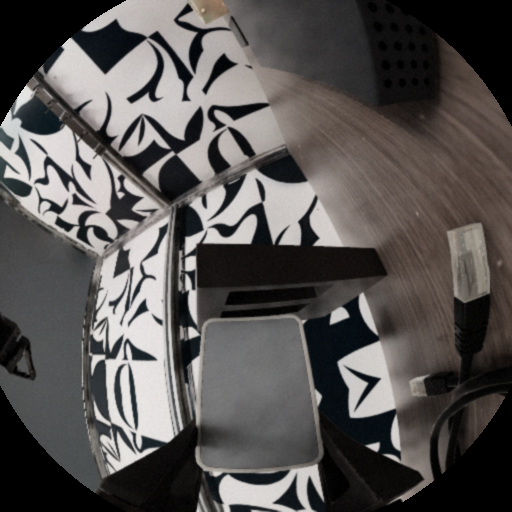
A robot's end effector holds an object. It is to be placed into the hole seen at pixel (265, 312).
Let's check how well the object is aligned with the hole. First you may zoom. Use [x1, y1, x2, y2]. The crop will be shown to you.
[120, 262, 370, 512]
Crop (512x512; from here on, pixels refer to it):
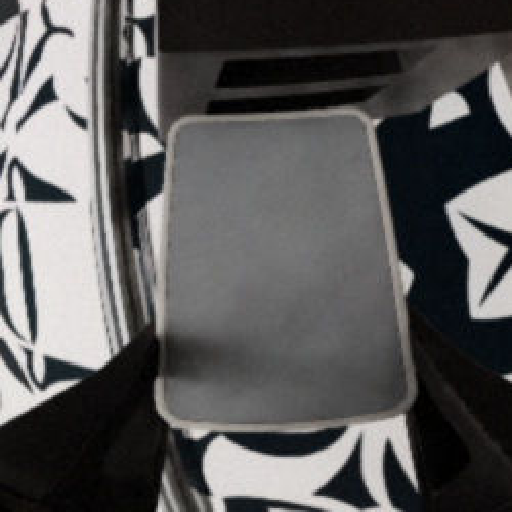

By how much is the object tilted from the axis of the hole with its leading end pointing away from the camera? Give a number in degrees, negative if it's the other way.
15

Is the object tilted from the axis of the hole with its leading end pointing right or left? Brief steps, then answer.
Leading end at (271, 126)
50 mm back along its center line: (278, 263)
If it were straight, that would be at (296, 262)
The difference has a component of 15.6 px left
At about 3.13 px/mm, that's 15.6 / 3.13 = 5.0 mm
Its rear end leans asin(5.0 / 50) = 6° that way, so its leading end points right
So: right

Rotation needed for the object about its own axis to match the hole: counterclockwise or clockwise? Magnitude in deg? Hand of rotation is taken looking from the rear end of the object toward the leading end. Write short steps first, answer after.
Across its leading end, its midline runs from (186, 128) to (356, 119)
Matched to the hole, that would run from (184, 117) to (350, 129)
So it's rolled about 15° counterclockwise
So: 15° clockwise

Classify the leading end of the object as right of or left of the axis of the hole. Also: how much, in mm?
11.2 mm left

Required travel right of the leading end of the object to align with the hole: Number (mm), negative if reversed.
11.2

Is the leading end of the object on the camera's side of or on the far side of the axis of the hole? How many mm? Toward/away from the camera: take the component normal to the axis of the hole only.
Hard to tell from this view: somewhere between 14.0 mm to the camera's side and 1.0 mm to the camera's side. I'd look again from closer, or from another side.
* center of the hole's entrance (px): (297, 103)
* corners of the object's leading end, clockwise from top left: (180, 114), (360, 105), (352, 132), (192, 140)
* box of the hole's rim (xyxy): [202, 83, 389, 118]
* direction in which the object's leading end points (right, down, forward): [-0.05, -0.68, 0.73]
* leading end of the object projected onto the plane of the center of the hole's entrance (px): (267, 104)
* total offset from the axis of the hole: 12.6 mm
